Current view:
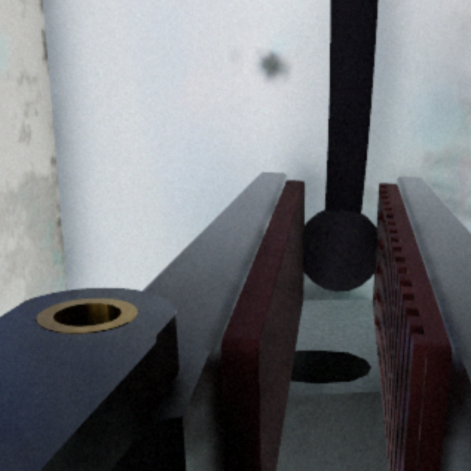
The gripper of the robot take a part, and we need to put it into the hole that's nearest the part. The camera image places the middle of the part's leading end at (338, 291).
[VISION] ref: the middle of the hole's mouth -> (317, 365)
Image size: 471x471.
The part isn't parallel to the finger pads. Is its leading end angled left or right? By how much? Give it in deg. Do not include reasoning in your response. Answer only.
0°
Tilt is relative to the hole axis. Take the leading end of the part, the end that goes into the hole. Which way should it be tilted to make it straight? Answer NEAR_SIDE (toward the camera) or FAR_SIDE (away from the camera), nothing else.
FAR_SIDE
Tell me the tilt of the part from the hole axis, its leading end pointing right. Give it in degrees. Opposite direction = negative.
0
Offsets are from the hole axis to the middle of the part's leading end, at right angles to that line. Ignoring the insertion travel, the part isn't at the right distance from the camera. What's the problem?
It's too far from the camera.
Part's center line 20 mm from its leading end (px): (341, 173)
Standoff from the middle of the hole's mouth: 13 mm
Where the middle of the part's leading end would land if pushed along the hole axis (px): (337, 361)
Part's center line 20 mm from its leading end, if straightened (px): (341, 174)
